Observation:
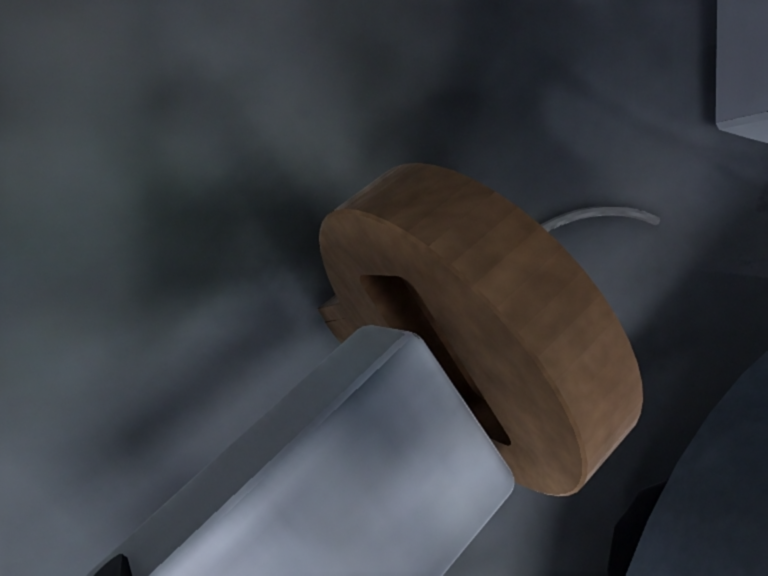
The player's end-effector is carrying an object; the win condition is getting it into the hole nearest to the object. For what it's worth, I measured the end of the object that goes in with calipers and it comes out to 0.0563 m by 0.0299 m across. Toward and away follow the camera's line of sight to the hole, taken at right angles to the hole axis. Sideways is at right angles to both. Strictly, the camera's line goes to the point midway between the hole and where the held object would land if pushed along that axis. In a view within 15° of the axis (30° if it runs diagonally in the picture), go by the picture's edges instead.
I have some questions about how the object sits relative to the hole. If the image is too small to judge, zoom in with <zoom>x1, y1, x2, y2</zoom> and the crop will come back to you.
<zoom>190, 146, 620, 576</zoom>
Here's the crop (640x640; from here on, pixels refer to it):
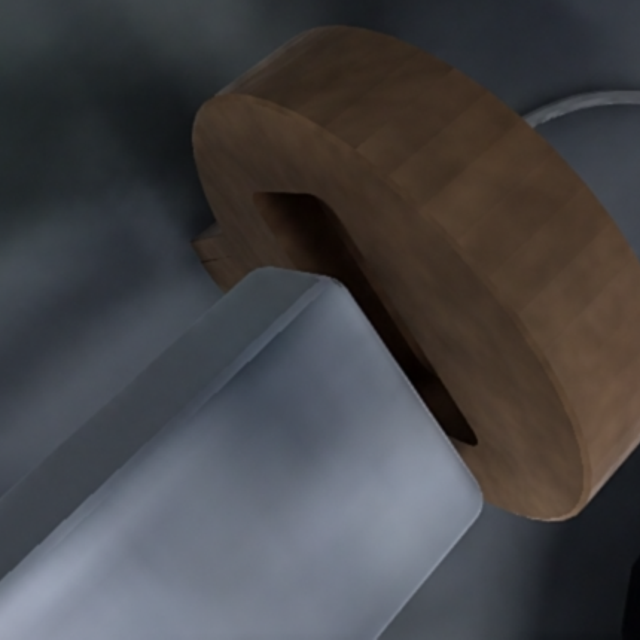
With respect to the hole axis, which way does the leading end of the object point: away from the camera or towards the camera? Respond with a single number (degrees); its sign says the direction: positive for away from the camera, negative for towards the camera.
1
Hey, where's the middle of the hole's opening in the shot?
(361, 317)
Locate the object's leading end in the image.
(378, 375)
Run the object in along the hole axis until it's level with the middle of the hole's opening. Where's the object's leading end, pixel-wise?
(398, 356)
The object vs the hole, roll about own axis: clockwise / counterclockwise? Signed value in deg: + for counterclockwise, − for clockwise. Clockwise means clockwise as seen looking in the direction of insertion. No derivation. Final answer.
-1
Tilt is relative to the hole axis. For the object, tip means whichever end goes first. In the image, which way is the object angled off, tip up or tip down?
Tip up
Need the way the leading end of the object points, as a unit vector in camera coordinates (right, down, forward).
[0.70, -0.62, 0.36]
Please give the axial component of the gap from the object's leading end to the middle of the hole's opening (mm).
5.4
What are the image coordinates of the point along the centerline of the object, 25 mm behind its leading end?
(283, 475)
